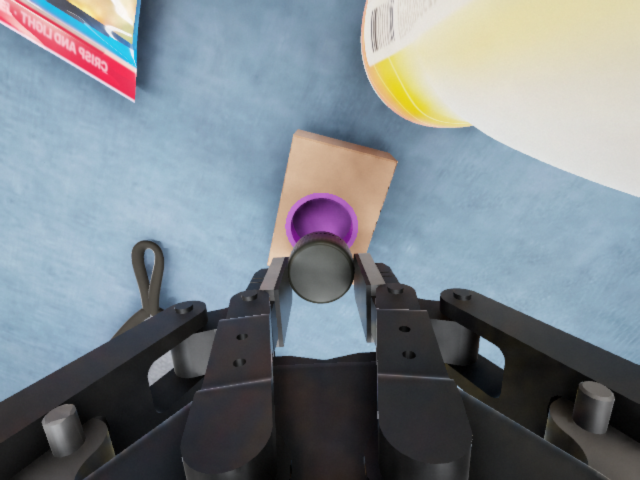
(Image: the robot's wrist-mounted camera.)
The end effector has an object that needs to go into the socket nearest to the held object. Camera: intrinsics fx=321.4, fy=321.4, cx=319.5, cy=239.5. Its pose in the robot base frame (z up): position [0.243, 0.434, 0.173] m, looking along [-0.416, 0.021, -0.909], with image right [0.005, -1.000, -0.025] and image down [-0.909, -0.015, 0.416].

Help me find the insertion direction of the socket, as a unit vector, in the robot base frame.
[0.00, 0.00, -1.00]
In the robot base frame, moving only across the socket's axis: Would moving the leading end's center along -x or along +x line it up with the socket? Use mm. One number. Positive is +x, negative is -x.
10
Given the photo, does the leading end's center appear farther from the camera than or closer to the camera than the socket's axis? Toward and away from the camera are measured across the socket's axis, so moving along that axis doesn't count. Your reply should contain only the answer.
farther
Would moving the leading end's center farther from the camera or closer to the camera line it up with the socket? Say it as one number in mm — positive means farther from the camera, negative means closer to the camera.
-10
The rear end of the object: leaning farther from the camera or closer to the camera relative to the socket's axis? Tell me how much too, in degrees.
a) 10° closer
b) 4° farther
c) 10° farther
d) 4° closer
a
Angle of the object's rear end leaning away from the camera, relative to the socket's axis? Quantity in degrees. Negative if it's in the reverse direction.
-10
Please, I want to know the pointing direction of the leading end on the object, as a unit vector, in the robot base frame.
[-0.17, 0.01, -0.99]
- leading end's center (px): (321, 260)
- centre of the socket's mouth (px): (321, 227)
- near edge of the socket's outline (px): (323, 198)
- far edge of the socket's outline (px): (320, 255)
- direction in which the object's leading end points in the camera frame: [0.02, -0.25, 0.97]
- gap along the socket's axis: 16 mm
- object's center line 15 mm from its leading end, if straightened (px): (320, 277)
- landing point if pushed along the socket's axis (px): (321, 246)
